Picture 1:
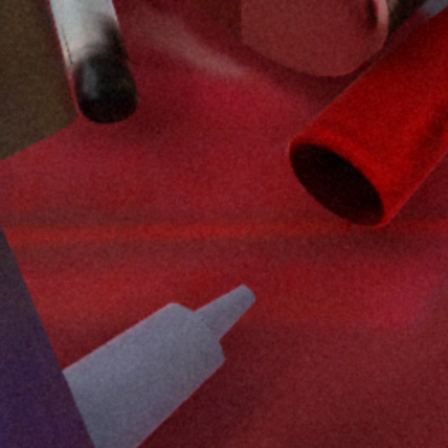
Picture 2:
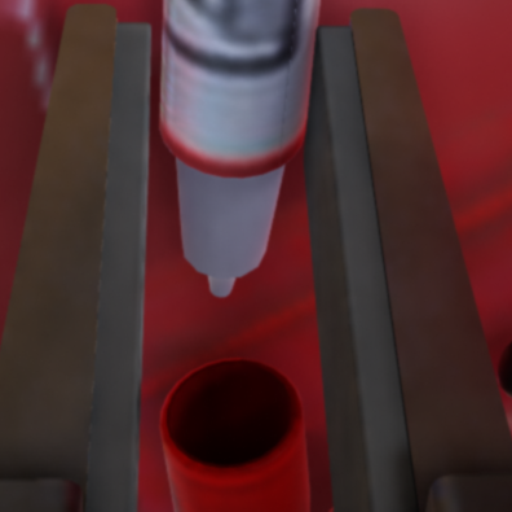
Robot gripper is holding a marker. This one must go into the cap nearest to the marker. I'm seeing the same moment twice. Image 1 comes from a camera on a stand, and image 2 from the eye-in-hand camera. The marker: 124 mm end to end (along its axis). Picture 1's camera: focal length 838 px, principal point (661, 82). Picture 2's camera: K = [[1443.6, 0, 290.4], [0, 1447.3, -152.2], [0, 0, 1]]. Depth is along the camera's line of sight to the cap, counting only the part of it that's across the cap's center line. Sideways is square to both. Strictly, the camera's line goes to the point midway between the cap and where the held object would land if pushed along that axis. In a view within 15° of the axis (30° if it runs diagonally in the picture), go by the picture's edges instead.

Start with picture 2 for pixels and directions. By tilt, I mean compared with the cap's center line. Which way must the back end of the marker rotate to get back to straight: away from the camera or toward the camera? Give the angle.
Away from the camera, 6°
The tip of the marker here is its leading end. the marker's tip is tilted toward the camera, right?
no
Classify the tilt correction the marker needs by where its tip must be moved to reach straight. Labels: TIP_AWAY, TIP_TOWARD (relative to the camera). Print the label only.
TIP_TOWARD
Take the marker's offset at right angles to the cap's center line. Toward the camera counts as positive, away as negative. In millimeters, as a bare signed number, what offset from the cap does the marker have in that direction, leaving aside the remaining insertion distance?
-2.9
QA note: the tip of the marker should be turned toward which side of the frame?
Right
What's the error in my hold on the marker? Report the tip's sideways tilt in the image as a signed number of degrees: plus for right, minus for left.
-8°
